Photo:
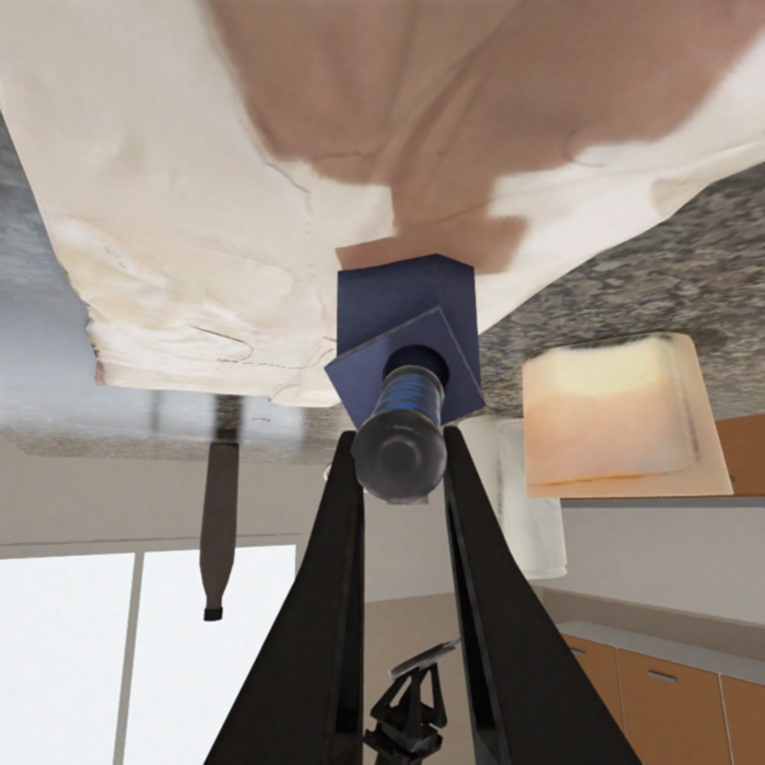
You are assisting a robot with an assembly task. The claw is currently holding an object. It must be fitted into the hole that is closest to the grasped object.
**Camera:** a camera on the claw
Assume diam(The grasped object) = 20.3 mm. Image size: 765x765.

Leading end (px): (411, 395)
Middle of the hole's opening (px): (415, 377)
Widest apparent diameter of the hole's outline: 68 px
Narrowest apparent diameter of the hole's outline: 66 px
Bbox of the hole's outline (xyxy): [382, 344, 449, 410]
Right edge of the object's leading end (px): (443, 396)
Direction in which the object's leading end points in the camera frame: [0.11, -0.20, 0.97]

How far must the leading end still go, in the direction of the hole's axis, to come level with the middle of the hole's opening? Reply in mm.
Hard to tell when looking along the axis: roughly 8 to 26 mm. A side view would help.
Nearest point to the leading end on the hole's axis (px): (412, 389)
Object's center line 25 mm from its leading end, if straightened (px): (406, 418)
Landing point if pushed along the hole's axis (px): (415, 383)

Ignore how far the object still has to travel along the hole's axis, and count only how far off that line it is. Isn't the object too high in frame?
No

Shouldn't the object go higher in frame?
Yes

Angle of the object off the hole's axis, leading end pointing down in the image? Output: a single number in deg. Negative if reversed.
1

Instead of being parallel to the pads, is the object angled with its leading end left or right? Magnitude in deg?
5° right

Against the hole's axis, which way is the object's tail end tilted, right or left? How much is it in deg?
1° right
